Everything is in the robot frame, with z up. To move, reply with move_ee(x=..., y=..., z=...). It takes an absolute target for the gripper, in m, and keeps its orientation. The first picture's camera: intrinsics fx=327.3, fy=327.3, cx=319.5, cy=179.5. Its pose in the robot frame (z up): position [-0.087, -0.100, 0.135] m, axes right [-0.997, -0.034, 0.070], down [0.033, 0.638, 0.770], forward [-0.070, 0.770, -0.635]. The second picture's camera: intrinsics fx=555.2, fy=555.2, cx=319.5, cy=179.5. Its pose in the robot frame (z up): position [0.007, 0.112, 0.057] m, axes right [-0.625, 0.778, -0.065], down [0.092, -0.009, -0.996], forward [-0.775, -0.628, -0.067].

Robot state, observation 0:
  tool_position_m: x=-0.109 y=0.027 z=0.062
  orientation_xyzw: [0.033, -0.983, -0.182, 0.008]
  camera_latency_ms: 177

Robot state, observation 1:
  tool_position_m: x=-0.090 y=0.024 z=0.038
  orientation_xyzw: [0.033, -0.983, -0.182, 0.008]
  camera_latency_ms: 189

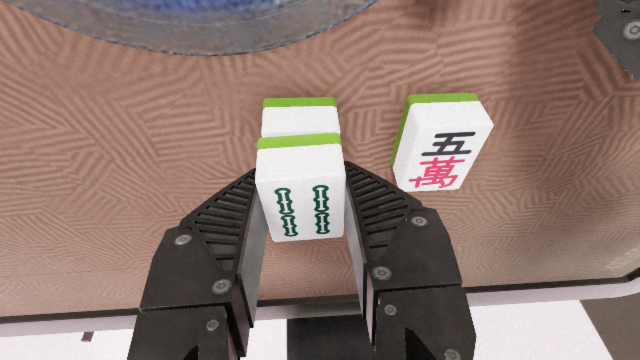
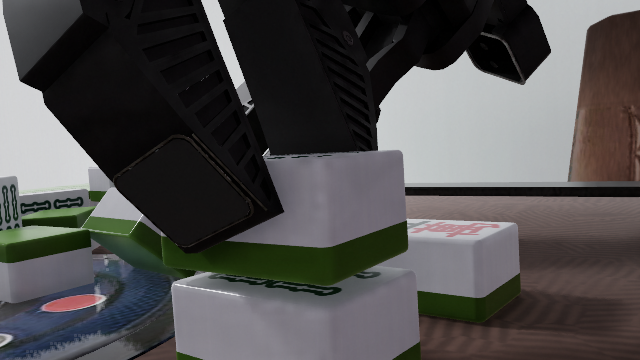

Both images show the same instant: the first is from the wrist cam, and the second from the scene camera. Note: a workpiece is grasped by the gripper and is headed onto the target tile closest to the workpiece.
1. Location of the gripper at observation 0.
x=-0.109 y=0.027 z=0.062
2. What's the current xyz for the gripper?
x=-0.090 y=0.024 z=0.038
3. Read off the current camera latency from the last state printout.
189 ms
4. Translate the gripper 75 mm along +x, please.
move_ee(x=-0.015, y=0.024, z=0.038)
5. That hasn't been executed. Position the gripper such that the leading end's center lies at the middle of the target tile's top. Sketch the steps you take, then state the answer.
Now at x=-0.090 y=0.024 z=0.038
Move by x=0.000 y=0.002 z=-0.003
x: -0.090 + 0.000 = -0.090
y: 0.024 + 0.002 = 0.026
z: 0.038 - 0.003 = 0.035
Final answer: move_ee(x=-0.090, y=0.026, z=0.035)
